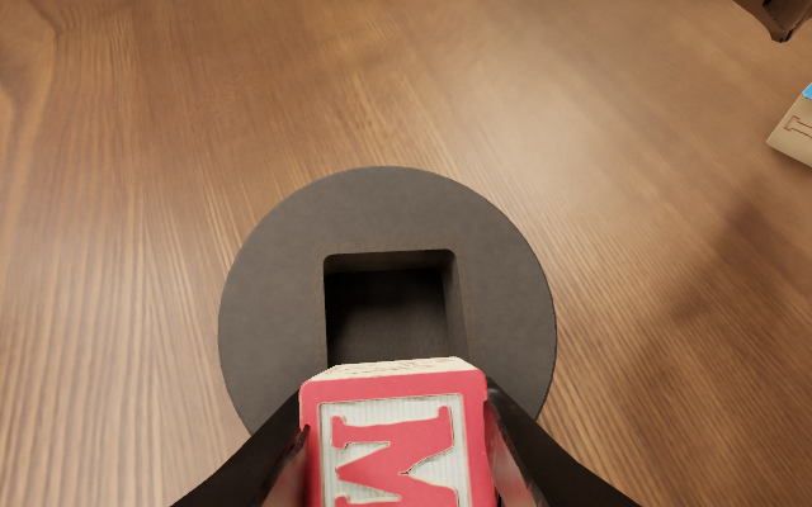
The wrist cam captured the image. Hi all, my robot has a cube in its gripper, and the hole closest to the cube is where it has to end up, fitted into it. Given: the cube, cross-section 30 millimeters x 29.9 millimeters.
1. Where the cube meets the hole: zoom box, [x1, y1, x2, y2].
[170, 37, 640, 507]
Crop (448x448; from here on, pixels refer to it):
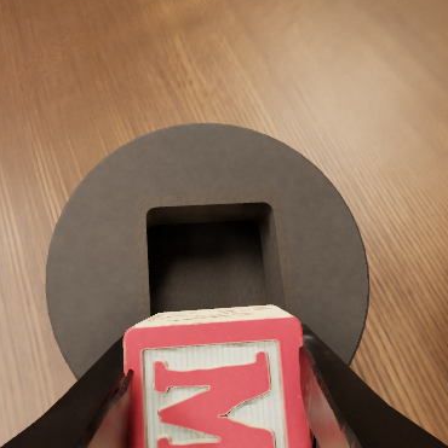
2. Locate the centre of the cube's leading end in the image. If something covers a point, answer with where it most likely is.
(220, 376)
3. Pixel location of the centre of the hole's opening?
(215, 267)
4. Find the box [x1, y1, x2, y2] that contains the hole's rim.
[145, 201, 289, 342]
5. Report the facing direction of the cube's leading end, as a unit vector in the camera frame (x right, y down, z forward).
[0.00, 0.15, 0.99]
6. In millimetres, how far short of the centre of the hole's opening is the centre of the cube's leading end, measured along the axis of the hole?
Hard to tell from nearly end-on: about 5 to 18 mm. A look from the side would help.
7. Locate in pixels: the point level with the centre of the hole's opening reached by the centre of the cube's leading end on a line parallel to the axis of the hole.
(214, 374)
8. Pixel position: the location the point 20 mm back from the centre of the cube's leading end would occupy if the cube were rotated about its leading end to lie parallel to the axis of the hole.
(235, 380)
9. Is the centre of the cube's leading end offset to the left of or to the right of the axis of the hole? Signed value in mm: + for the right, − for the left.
-0.2
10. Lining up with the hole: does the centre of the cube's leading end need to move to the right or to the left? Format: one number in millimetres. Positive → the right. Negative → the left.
+0.2
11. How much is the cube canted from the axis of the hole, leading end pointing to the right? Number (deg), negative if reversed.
+9
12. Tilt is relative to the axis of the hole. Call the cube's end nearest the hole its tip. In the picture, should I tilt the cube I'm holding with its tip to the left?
Yes
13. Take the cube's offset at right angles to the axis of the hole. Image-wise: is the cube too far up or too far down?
Too far down
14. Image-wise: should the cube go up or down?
Up
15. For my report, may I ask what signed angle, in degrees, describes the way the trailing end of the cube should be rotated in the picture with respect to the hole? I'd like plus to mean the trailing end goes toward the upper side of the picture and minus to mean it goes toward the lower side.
+9°
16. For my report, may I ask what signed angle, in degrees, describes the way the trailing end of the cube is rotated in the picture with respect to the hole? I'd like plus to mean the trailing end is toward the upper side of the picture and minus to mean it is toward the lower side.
-9°
